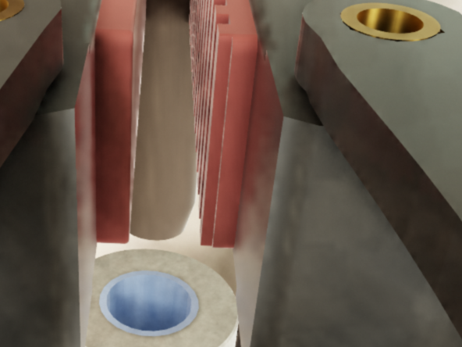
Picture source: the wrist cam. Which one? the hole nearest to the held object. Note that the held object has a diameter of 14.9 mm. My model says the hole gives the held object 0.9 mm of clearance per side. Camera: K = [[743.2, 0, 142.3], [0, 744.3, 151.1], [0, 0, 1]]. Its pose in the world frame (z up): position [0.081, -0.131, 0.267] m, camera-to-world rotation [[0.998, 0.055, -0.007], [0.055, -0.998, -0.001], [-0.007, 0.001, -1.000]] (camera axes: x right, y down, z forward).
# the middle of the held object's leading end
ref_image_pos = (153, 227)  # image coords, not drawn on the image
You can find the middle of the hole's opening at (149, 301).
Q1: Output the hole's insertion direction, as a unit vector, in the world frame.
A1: [0.00, -0.88, -0.48]
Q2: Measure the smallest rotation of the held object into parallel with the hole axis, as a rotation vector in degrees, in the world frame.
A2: [2, 0, 0]
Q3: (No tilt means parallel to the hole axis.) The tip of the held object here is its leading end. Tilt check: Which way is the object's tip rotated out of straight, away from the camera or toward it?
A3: The tip is rotated 2° toward the camera.
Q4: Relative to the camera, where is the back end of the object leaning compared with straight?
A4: Away from the camera
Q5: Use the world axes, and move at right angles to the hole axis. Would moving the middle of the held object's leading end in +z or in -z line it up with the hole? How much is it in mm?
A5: +z, 1.7 mm
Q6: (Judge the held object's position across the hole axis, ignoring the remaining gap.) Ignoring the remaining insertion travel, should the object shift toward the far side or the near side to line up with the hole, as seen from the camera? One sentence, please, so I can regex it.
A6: It should shift toward the near side.
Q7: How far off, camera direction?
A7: 2.0 mm too far from the camera.
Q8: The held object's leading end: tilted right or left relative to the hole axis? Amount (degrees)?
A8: 0°
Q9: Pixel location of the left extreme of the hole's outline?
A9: (106, 298)
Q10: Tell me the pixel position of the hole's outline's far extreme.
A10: (150, 274)
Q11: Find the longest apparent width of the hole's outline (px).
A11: 86 px
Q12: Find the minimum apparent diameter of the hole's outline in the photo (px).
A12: 56 px
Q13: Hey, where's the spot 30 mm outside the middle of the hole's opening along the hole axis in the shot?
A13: (157, 168)
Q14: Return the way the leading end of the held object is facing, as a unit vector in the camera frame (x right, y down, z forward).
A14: [-0.04, 0.90, 0.44]
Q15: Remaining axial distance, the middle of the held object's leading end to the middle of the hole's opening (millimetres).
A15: 16.2 mm
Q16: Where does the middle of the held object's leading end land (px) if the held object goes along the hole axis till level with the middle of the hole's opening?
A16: (149, 295)
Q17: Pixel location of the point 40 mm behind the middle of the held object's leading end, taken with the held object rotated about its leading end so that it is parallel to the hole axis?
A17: (166, 23)
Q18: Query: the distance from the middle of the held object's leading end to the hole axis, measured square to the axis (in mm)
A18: 2.0 mm
